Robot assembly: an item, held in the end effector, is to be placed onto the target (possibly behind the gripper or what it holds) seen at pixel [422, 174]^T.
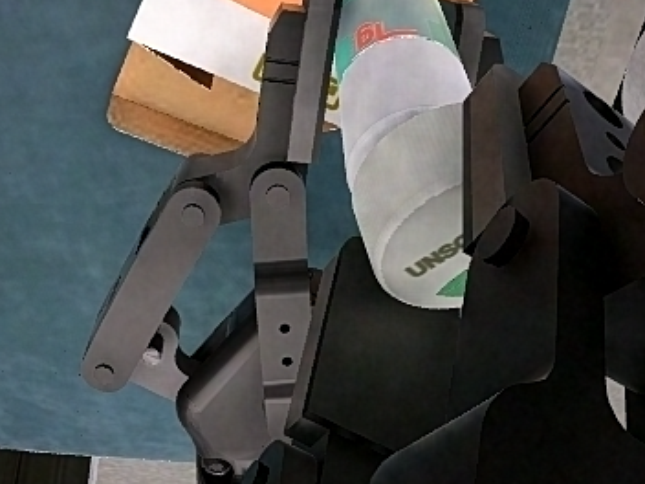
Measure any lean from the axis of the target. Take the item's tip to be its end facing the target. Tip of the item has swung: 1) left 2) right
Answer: 1
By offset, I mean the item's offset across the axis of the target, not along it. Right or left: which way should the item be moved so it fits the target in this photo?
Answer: left
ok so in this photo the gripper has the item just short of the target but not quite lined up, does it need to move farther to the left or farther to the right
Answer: farther to the left
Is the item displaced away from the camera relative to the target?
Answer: No
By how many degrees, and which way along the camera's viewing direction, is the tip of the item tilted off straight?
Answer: 7° toward the camera
